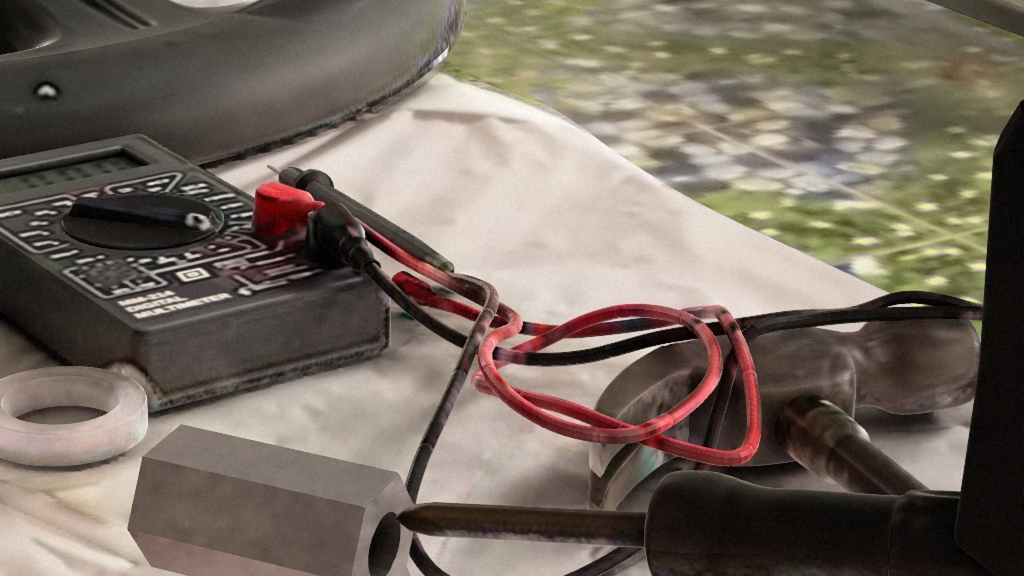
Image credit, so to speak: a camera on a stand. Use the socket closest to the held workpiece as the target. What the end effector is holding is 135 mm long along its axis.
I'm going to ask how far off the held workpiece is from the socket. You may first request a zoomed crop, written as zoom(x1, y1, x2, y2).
zoom(330, 326, 580, 576)
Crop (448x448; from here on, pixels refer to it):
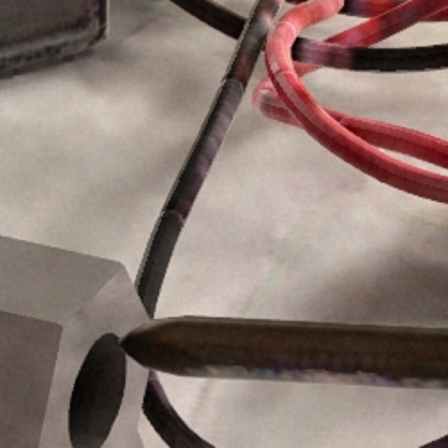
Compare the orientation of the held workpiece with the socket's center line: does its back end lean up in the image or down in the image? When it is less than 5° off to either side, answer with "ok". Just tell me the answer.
Up
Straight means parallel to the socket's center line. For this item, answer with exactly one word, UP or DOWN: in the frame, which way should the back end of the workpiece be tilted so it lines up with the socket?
DOWN
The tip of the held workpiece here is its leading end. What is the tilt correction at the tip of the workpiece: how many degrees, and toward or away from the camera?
5° toward the camera
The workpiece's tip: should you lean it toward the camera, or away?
toward
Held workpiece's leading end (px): [121, 342]
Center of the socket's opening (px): [97, 395]
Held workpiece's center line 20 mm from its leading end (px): [304, 355]
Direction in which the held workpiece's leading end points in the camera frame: [-0.89, -0.02, 0.45]
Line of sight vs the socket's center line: 66°
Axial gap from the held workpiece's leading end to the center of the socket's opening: 1.6 mm
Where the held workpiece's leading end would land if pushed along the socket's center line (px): [107, 339]
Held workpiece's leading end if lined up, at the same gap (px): [112, 398]
